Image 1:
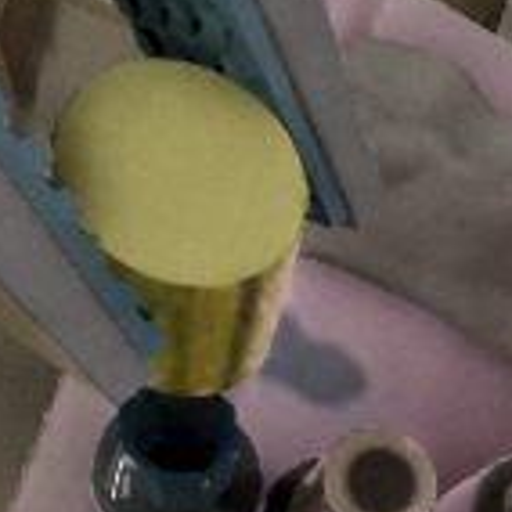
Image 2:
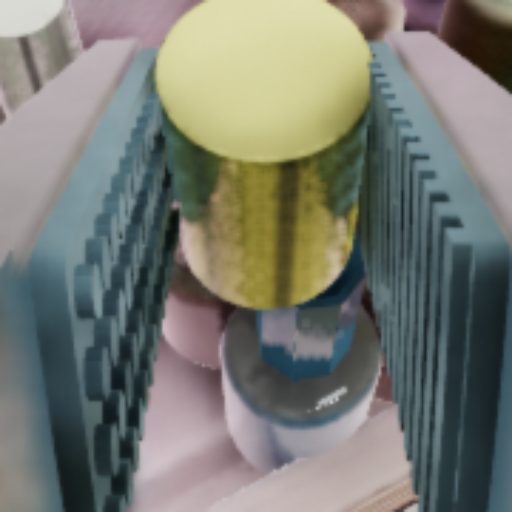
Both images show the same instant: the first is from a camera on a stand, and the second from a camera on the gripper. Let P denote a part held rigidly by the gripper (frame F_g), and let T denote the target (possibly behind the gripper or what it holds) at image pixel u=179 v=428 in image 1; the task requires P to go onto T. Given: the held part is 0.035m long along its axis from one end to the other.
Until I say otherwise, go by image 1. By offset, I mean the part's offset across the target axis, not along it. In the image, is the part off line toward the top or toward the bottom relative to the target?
Toward the top

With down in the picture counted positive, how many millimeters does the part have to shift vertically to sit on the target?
9 mm

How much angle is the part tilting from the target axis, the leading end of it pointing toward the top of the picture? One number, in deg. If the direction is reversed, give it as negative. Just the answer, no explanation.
-1
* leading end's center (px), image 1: (183, 311)
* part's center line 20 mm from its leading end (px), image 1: (184, 243)
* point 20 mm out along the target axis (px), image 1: (179, 392)
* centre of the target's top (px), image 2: (312, 258)
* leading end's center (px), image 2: (266, 231)
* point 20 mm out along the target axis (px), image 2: (319, 192)
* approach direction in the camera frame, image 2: [0.02, 0.26, 0.97]
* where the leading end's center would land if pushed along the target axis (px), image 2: (265, 301)
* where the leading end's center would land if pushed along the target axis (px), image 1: (182, 363)
